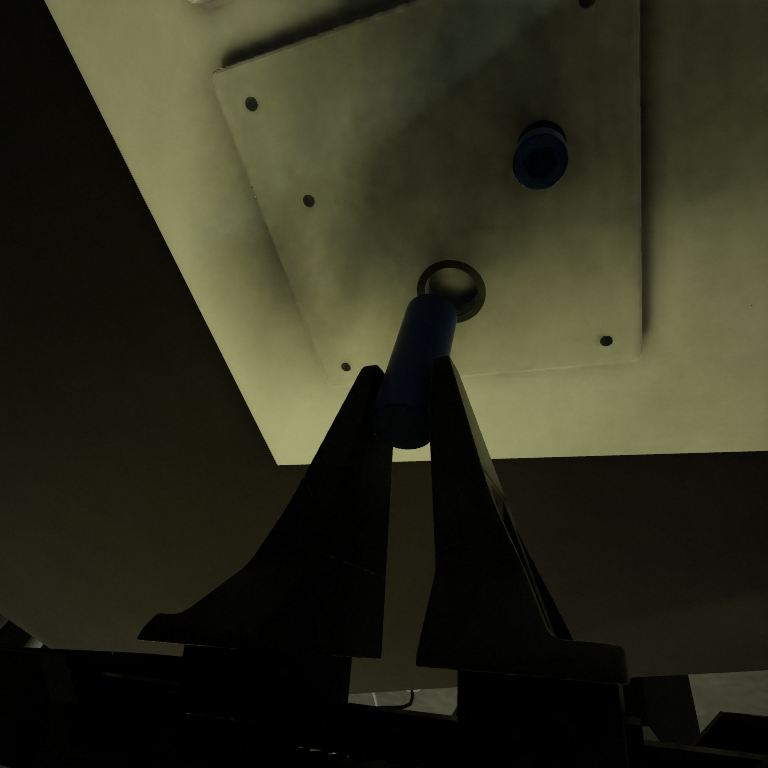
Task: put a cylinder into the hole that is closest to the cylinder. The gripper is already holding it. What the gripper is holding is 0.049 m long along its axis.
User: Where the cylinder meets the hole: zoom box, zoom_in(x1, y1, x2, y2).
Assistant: zoom_in(290, 200, 570, 480)
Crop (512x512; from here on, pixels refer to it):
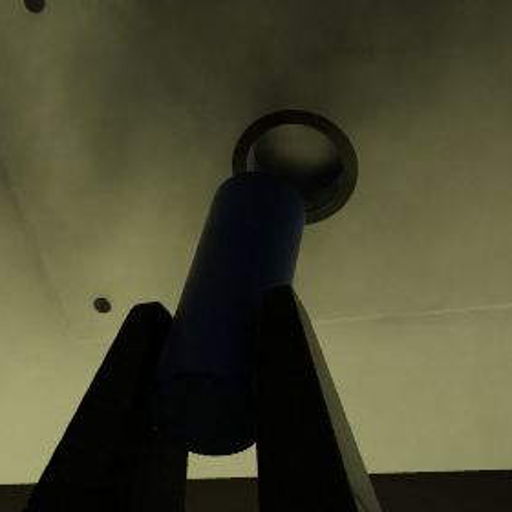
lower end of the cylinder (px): (259, 210)
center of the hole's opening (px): (294, 169)
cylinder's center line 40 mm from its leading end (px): (216, 371)
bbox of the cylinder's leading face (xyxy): [212, 169, 306, 248]
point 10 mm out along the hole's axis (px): (285, 195)
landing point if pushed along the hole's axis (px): (268, 182)
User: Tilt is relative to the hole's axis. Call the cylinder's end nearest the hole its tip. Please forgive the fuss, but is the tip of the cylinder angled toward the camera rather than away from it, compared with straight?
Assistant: Yes
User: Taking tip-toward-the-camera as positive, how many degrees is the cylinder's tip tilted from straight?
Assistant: 6 degrees
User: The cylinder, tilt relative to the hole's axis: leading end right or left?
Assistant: left
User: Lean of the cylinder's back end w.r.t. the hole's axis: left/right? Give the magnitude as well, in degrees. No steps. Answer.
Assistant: right, 3 deg
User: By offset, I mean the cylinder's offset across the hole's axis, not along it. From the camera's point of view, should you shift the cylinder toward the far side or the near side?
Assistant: The near side
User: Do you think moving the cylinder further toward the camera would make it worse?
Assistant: No
